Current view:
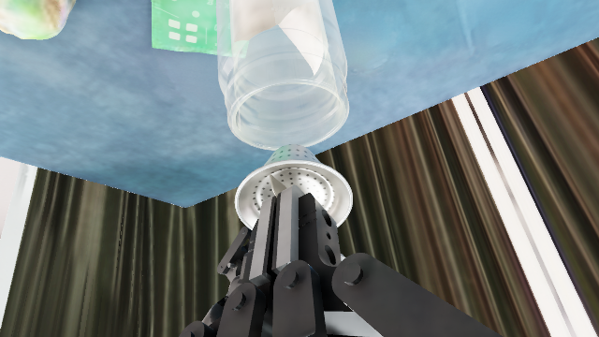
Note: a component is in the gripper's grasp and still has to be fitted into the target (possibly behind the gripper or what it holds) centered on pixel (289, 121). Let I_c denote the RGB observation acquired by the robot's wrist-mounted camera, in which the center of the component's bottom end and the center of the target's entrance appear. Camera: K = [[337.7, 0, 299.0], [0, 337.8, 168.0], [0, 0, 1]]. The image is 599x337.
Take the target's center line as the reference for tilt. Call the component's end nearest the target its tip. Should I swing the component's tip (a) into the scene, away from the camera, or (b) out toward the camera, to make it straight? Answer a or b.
b

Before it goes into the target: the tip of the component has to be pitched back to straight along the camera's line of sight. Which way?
Toward the lens

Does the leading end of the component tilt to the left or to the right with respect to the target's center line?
Right

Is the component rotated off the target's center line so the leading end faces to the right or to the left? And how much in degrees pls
3° right

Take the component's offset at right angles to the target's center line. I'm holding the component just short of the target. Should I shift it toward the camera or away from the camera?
I should shift it toward the camera.

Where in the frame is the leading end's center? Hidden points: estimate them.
(292, 161)

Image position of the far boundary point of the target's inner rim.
(292, 147)

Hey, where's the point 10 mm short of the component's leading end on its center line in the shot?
(293, 176)

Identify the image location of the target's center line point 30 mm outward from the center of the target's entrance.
(297, 180)

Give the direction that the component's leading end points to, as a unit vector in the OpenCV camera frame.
[-0.04, -0.66, 0.75]

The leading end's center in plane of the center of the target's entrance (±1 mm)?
No

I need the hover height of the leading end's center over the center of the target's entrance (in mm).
17.2

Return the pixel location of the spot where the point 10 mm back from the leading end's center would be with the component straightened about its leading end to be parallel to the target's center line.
(295, 181)

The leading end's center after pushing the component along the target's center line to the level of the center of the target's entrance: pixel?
(288, 130)

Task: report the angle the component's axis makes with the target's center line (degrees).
23

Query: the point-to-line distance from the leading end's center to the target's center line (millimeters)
7.4
